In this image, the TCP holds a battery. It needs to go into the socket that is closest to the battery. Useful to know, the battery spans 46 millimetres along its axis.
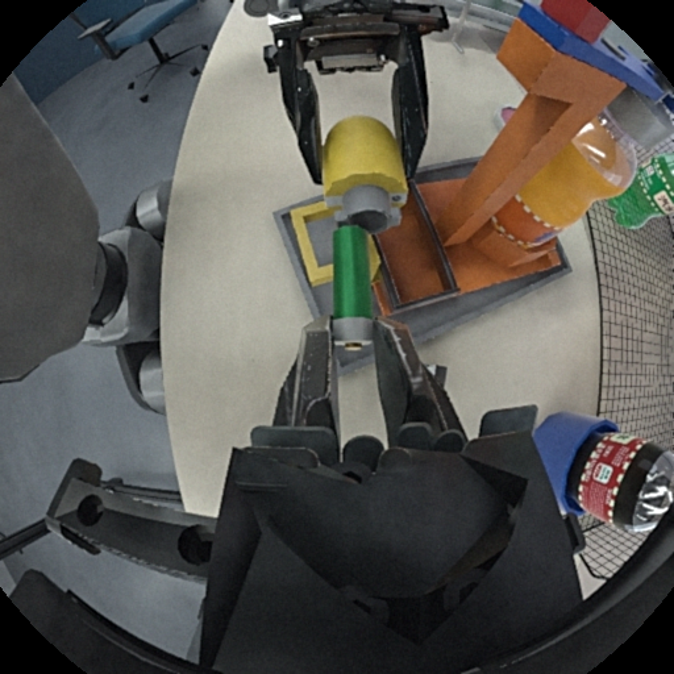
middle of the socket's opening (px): (368, 222)
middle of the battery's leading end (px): (350, 233)
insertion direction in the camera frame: [-0.03, -0.99, 0.16]
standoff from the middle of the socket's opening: 3.0 mm
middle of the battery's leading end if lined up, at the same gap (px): (368, 229)
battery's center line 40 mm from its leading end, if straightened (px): (355, 331)
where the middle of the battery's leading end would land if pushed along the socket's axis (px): (349, 227)

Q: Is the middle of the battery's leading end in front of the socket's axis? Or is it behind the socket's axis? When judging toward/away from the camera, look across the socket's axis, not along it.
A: behind

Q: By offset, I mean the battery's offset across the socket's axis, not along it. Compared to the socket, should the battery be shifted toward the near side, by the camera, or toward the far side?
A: Toward the near side, 2.5 mm.

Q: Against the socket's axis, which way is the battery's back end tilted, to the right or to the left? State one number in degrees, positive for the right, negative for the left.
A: -1

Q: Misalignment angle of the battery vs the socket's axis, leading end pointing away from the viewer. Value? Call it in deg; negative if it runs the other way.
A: -1
